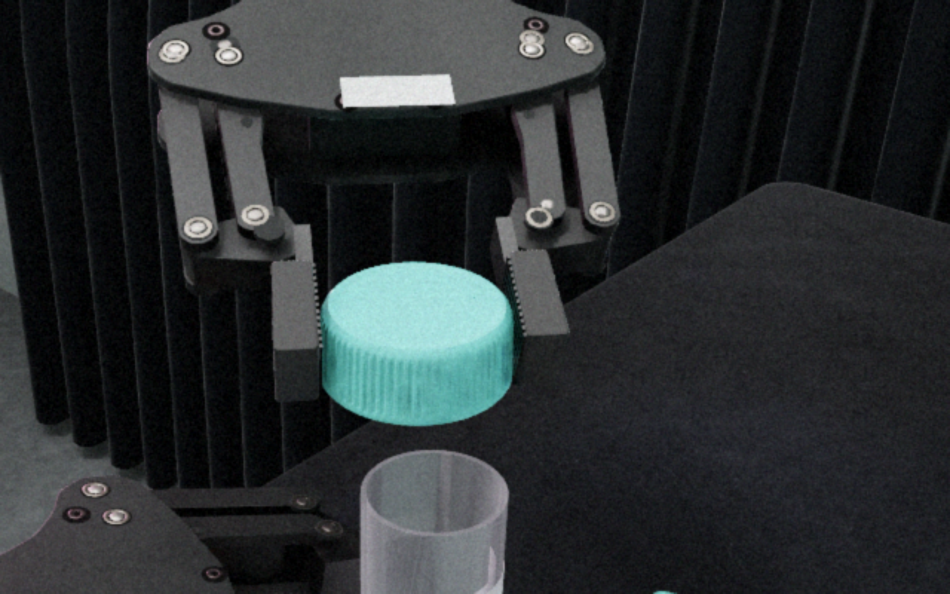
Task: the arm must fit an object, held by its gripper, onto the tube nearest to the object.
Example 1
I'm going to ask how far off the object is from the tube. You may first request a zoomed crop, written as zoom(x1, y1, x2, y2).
zoom(200, 174, 620, 594)
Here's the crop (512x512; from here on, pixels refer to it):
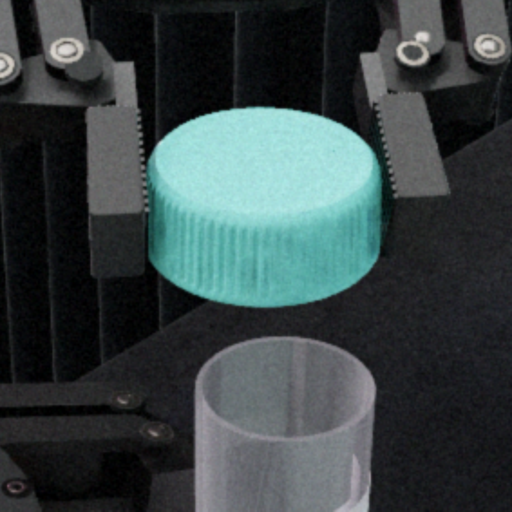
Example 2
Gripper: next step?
Swing the object's top 3° to the far side, pivoting on its bottom. Shift the object 3.9 mm right and 2.1 mm to the far side. Then guide it straight on.
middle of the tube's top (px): [285, 385]
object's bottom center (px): [262, 240]
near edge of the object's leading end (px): [260, 308]
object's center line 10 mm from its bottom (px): [264, 180]
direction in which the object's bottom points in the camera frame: [-0.04, 0.87, 0.48]
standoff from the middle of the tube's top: 27.1 mm
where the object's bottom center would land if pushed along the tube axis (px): [259, 393]
